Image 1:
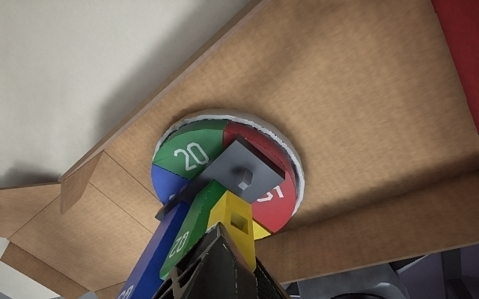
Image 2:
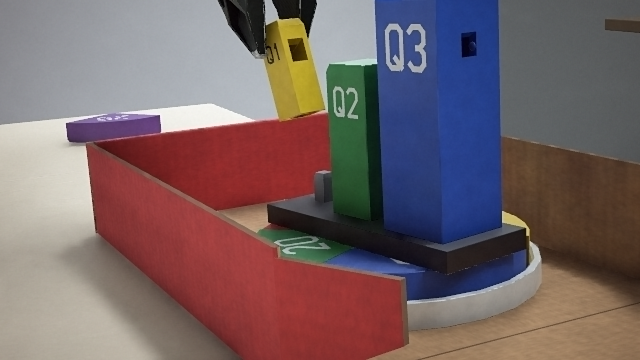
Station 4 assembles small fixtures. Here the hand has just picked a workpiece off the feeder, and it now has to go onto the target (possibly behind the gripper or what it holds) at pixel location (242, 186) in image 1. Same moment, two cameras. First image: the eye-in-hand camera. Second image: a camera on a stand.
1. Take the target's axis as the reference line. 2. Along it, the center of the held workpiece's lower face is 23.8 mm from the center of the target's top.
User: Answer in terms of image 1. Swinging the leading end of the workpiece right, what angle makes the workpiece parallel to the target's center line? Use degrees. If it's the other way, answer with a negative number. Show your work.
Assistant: Leading end at [230, 207]
10 mm back along its center line: [230, 220]
If it were straight, that would be at [226, 224]
The difference has a component of 2.8 px right
At about 2.3 px/mm, that's 2.8 / 2.3 = 1.2 mm
Its rear end leans asin(1.2 / 10) = 7° that way, so its leading end points left
Final answer: 7

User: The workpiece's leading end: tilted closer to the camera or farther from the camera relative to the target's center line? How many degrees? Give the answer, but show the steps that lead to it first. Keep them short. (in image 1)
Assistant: Leading end at [230, 207]
10 mm back along its center line: [230, 220]
If it were straight, that would be at [226, 224]
The difference has a component of 3.9 px closer to the camera
At about 1.48 px/mm, that's 3.9 / 1.48 = 2.6 mm
Its rear end leans asin(2.6 / 10) = 15° that way, so its leading end points farther from the camera
Final answer: Farther, 15 degrees

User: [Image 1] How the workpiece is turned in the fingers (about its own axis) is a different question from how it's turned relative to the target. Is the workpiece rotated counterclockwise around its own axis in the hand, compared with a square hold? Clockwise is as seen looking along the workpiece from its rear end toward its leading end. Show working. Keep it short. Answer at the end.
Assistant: Across its leading end, its midline runs from [218, 200] to [242, 215]
Square in the fingers, that would run from [221, 197] to [240, 217]
So it's rolled about 14° counterclockwise
Final answer: Yes

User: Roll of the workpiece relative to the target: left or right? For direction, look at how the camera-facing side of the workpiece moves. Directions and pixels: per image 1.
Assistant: Left

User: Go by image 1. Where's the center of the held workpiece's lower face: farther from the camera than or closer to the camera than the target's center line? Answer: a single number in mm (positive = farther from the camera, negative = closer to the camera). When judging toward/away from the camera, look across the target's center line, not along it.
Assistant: -6.6

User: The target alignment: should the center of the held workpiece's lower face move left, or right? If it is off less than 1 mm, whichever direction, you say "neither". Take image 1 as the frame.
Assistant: Right

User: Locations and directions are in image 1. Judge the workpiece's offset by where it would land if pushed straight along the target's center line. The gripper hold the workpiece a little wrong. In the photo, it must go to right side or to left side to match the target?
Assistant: Right side

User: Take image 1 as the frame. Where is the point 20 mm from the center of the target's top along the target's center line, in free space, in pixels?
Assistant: [236, 212]

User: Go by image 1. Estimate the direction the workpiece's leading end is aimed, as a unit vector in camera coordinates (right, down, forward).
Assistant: [0.00, -0.33, 0.94]

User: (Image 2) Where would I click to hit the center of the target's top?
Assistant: [323, 171]

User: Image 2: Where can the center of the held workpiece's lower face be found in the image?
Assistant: [302, 115]

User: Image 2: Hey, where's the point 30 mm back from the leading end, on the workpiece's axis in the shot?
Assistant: [284, 44]

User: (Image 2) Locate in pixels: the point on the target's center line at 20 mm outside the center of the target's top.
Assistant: [321, 123]

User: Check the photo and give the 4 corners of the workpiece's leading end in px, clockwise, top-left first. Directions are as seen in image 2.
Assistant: [279, 121], [300, 114], [326, 109], [304, 117]

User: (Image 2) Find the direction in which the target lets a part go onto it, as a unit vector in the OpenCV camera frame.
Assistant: [0.06, 0.98, 0.21]

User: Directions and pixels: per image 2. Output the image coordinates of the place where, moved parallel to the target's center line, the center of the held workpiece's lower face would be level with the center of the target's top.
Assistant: [306, 173]

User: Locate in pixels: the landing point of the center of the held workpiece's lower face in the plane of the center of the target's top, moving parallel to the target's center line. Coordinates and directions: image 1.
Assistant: [239, 176]
